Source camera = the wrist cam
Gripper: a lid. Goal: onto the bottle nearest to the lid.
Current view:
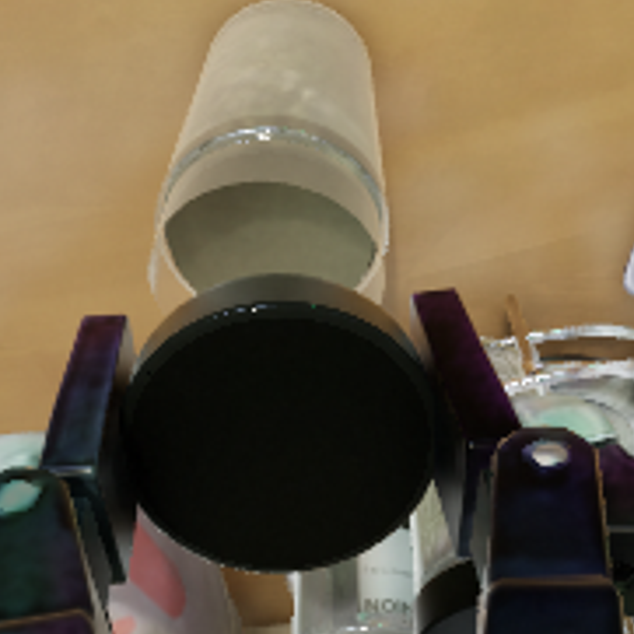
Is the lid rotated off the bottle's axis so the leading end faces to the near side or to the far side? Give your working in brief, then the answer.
Leading end at (278, 412)
10 mm back along its center line: (279, 445)
If it were straight, that would be at (274, 461)
The difference has a component of 14.1 px to the near side
At about 4.53 px/mm, that's 14.1 / 4.53 = 3.1 mm
Its rear end leans asin(3.1 / 10) = 18° that way, so its leading end points to the far side
Answer: Far side

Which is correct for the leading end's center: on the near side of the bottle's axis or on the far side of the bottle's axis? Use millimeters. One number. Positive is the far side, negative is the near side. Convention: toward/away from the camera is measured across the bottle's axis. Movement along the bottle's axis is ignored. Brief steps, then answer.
Leading end at (278, 412), bottle at (270, 242)
Gap along the axis ≈ 34.8 mm
Pushed straight on, it lands at (288, 275)
Its miss has a component of 31.5 px to the far side
Scale that way ≈ 4.44 px/mm
Offset = 31.5 / 4.44 = 7.1 mm
Answer: 7.1

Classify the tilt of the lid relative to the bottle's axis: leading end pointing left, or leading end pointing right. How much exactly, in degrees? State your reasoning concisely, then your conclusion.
Leading end at (278, 412)
10 mm back along its center line: (279, 445)
If it were straight, that would be at (274, 461)
The difference has a component of 3.1 px right
At about 7.17 px/mm, that's 3.1 / 7.17 = 0.4 mm
Its rear end leans asin(0.4 / 10) = 2° that way, so its leading end points left
Answer: Left, 2°

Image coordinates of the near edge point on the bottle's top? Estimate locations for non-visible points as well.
(277, 151)

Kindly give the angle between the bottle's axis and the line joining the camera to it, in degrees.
35°

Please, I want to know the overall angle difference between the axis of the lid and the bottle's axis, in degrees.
18°
